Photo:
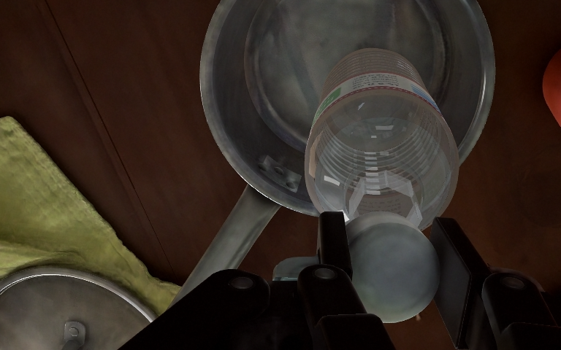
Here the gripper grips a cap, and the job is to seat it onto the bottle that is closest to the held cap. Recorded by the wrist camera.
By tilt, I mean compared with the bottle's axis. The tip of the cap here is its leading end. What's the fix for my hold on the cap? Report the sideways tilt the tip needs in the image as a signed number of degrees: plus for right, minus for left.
8°

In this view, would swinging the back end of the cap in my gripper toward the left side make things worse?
No

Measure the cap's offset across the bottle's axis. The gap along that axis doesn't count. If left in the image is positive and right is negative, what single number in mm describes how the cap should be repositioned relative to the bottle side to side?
-3.1 mm

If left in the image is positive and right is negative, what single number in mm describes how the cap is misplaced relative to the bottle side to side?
+3.1 mm

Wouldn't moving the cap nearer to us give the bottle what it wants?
Yes

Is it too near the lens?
No

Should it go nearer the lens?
Yes

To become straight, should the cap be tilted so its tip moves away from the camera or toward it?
It should be tilted so its tip moves toward the camera.

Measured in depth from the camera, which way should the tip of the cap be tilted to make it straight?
Toward the camera
